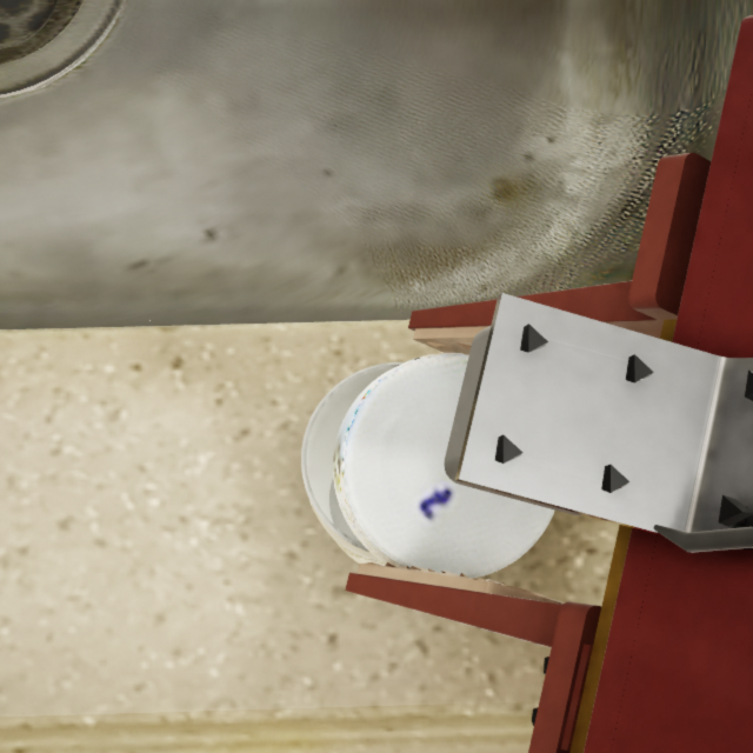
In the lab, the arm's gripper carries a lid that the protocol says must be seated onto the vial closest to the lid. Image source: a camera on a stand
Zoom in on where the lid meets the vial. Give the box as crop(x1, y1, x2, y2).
crop(293, 293, 753, 753)
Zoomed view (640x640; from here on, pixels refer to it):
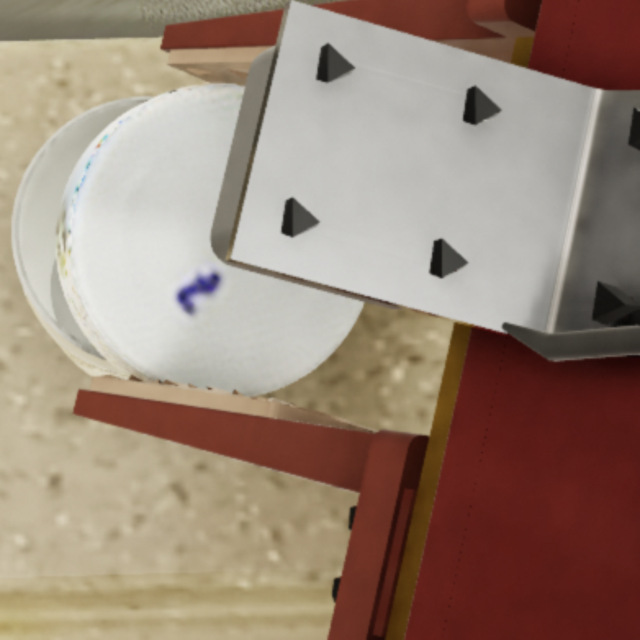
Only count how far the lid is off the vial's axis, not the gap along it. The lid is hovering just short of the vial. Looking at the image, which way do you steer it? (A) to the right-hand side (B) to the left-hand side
B
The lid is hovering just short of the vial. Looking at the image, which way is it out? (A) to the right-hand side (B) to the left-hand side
A
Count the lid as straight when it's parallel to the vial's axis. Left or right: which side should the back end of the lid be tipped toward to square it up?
Left
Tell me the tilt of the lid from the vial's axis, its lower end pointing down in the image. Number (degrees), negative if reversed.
-6
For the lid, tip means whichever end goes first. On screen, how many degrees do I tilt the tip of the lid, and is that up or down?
6°, down
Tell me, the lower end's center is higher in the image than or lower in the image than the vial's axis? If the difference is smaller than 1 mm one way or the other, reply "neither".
lower
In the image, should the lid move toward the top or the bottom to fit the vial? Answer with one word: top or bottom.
top
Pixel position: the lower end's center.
[207, 244]
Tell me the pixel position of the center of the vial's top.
[149, 229]
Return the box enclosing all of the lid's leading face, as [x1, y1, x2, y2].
[55, 91, 356, 400]
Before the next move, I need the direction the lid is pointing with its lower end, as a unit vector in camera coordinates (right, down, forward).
[-0.20, 0.12, 0.97]
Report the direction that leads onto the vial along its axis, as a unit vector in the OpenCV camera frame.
[0.01, 0.23, 0.97]
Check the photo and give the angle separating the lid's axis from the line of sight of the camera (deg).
14 degrees
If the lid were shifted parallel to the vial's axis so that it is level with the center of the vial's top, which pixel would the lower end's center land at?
[206, 254]
